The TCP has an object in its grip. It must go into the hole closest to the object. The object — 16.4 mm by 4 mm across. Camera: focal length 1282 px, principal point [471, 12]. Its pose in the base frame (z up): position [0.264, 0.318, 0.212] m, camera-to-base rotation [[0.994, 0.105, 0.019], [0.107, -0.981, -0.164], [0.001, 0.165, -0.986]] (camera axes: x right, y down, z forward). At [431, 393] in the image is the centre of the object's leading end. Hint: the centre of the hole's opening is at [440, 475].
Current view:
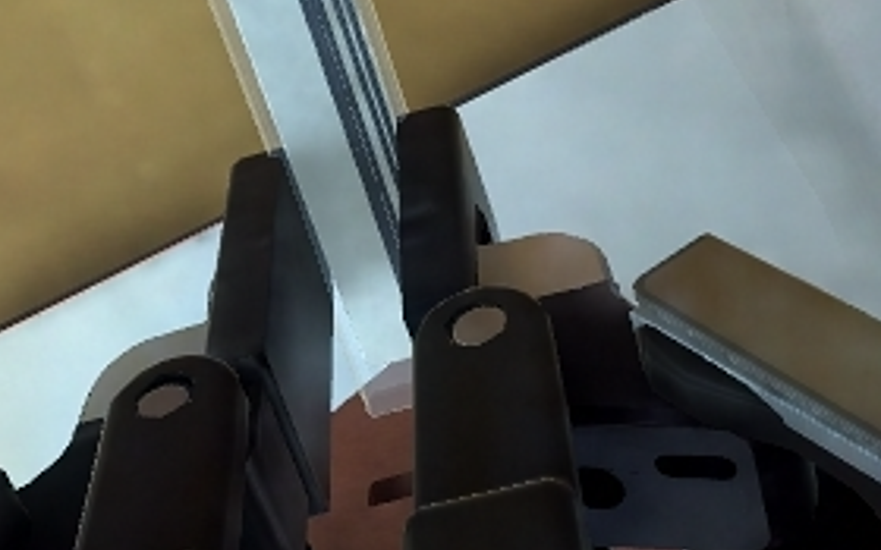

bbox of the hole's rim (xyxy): [366, 442, 513, 508]
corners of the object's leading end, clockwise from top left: [368, 399], [491, 365], [494, 386], [369, 421]
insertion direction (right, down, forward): [0.29, 0.94, 0.16]
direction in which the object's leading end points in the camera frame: [0.25, 0.87, 0.43]
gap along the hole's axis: 6.8 mm
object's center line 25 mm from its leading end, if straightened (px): [372, 213]
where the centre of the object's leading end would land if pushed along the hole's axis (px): [446, 440]

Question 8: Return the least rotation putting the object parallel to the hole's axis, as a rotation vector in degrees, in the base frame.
[-15, -6, 2]

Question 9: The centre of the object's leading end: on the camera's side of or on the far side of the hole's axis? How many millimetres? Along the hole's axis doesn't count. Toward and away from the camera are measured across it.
8.0 mm to the far side

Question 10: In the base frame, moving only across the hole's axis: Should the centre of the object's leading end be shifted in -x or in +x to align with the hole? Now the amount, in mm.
0.6 mm -x

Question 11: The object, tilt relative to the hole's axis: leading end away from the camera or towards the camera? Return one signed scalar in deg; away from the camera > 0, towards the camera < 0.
16

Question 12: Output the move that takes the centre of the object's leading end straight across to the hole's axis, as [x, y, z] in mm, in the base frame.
[-0.6, -0.3, 8.3]
